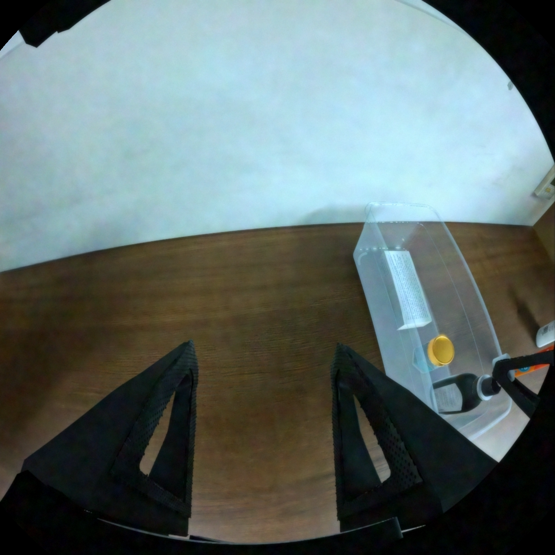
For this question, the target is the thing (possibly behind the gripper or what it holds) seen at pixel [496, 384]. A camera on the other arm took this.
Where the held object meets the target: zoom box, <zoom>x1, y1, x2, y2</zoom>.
<zoom>450, 320, 550, 420</zoom>
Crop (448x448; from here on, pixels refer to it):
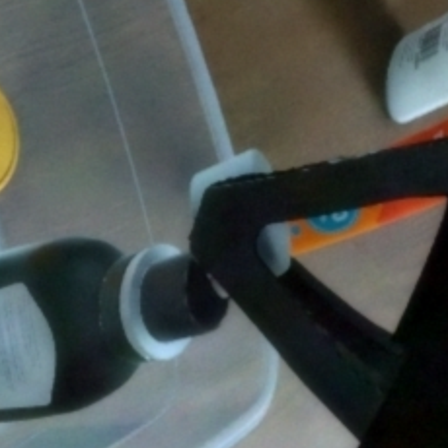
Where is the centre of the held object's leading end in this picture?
x=212, y=235
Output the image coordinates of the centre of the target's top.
x=206, y=289
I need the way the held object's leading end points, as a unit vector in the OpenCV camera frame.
[-0.44, 0.51, 0.74]
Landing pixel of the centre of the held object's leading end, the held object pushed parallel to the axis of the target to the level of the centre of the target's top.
x=161, y=251
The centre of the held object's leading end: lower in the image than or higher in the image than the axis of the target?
Higher
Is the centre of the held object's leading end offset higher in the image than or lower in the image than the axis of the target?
Higher
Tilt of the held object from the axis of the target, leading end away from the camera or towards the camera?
Towards
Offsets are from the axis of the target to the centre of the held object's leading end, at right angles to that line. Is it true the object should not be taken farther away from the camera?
No
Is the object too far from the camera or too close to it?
Too close to the camera, by 16.6 mm.
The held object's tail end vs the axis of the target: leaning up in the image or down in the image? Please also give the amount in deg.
Up, 5.0°
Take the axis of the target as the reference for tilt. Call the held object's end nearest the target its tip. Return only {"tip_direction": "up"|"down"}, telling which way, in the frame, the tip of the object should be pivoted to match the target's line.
{"tip_direction": "up"}
